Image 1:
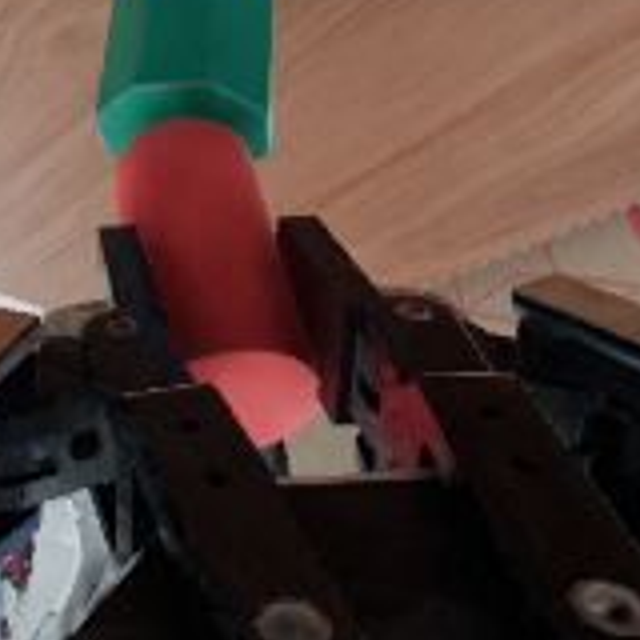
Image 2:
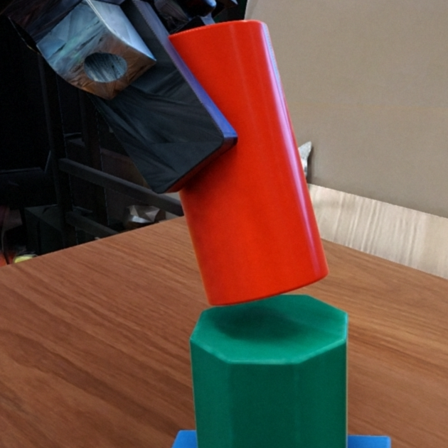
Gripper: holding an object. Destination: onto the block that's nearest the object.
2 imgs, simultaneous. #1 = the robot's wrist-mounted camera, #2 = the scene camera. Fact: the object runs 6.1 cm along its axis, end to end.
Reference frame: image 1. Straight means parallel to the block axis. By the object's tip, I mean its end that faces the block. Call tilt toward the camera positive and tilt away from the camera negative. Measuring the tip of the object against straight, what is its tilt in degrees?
-17°
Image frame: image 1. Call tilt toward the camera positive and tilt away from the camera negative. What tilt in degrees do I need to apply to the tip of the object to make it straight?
+17°
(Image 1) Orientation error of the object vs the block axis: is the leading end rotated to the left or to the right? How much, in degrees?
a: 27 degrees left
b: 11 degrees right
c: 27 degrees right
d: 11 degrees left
d
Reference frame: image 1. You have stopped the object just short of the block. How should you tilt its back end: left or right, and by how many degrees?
Left, 11°
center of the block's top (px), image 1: (182, 137)
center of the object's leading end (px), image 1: (181, 171)
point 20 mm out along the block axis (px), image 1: (176, 214)
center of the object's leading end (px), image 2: (269, 289)
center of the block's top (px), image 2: (270, 323)
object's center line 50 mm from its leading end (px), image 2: (215, 83)
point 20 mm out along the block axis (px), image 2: (268, 247)
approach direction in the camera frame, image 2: [0.00, 0.93, 0.37]
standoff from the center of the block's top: 9.1 mm
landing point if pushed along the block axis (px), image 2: (270, 323)
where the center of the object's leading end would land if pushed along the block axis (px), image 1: (184, 136)
